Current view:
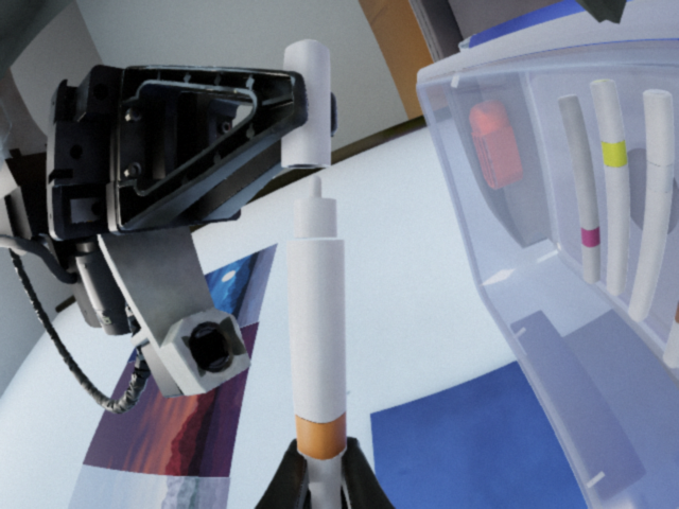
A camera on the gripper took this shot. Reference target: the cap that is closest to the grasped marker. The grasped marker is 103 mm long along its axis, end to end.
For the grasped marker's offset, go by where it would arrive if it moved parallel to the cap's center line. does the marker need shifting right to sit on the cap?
no
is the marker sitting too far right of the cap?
yes
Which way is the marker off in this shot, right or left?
It's off to the right.
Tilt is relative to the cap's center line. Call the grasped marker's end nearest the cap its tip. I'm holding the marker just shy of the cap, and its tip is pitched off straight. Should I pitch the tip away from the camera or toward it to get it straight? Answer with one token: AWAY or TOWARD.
TOWARD
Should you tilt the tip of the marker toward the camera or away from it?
toward
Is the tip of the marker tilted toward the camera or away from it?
away
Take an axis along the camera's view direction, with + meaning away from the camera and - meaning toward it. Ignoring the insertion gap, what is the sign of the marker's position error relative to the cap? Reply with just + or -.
-
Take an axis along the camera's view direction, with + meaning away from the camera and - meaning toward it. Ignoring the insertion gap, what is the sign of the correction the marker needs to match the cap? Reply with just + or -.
+
